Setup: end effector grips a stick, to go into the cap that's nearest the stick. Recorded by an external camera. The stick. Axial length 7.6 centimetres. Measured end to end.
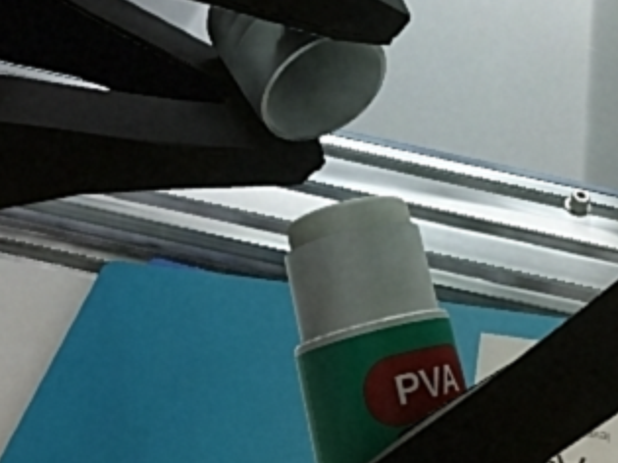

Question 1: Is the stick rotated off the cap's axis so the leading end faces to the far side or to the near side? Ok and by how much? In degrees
near side, 21 degrees
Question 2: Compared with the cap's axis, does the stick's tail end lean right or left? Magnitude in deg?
left, 21 degrees
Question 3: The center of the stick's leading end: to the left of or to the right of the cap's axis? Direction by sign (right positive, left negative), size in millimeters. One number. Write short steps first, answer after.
Leading end at x=345, y=212, cap at x=325, y=88
Gap along the axis ≈ 19.0 mm
Pushed straight in, it lands at x=283, y=118
Its miss has a component of 52.2 px left
Scale that way ≈ 7.25 px/mm
Offset = 52.2 / 7.25 = 7.2 mm
So: -7.2
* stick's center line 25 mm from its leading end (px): x=389, y=411
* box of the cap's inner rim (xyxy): [267, 36, 381, 136]
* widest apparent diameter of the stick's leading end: 124 px
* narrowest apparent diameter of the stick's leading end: 25 px
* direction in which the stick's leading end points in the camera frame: [-0.25, -0.92, 0.31]
